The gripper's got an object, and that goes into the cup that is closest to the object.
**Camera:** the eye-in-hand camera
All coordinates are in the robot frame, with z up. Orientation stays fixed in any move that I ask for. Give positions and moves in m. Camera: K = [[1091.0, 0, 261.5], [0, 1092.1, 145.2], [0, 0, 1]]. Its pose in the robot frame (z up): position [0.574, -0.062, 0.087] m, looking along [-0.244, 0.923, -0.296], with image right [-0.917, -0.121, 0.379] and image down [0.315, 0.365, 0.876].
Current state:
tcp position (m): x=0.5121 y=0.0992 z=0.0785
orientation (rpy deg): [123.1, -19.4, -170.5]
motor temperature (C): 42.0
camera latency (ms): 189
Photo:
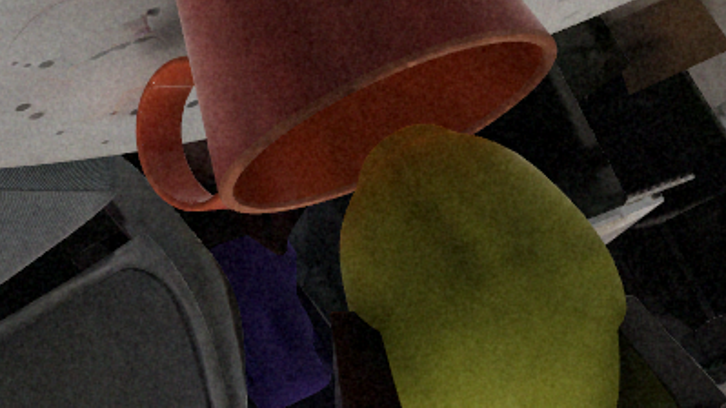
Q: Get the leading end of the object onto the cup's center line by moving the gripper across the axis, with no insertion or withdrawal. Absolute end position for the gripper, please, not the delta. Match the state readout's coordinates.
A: x=0.5143 y=0.0953 z=0.0785
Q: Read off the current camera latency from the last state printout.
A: 189 ms
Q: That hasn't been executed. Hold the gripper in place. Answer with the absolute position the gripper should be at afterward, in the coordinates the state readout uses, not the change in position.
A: x=0.5121 y=0.0992 z=0.0785
